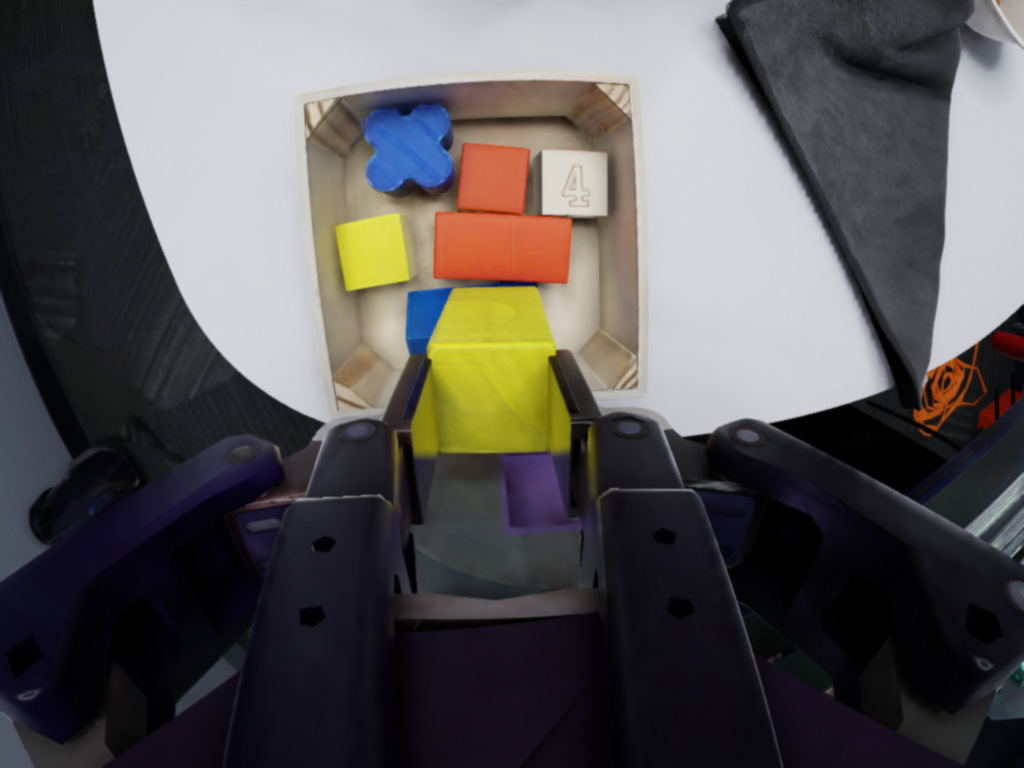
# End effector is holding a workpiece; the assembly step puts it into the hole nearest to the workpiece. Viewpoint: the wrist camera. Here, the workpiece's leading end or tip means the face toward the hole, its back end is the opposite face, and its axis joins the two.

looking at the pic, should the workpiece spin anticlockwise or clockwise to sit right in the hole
anticlockwise
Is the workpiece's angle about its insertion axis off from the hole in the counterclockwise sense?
No.
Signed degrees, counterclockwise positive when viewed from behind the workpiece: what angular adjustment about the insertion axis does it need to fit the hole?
+3
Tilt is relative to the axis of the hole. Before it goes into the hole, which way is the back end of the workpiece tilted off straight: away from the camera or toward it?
The back end is tilted 6° toward the camera.
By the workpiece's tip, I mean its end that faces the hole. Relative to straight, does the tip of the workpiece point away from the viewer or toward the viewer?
away
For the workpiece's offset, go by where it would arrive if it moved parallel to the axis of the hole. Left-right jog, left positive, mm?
-19 mm
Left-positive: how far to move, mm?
-19 mm
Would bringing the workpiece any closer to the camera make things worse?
Yes
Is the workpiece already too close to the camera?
Yes
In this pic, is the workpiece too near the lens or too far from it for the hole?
Too near
